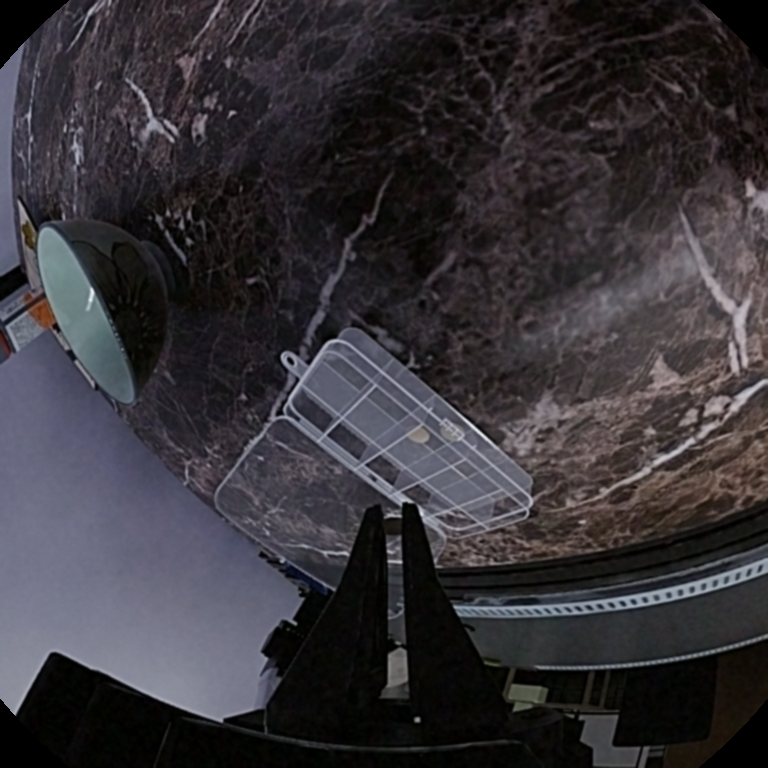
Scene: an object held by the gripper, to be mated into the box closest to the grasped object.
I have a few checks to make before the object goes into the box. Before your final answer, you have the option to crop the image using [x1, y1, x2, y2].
[350, 380, 530, 560]
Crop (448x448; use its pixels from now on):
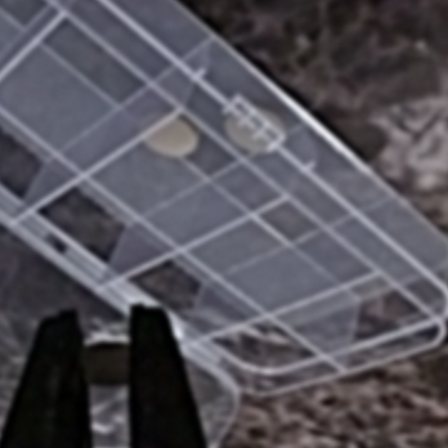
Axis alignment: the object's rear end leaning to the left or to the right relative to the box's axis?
right
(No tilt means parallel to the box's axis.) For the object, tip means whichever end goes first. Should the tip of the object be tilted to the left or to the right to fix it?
The tip should be tilted to the right.
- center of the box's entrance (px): [181, 186]
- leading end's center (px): [109, 348]
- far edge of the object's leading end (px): [103, 362]
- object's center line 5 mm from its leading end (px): [110, 377]
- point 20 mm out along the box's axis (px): [144, 273]
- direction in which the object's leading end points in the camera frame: [0.00, -0.68, 0.73]
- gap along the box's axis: 35 mm
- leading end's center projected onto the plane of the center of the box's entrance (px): [179, 187]
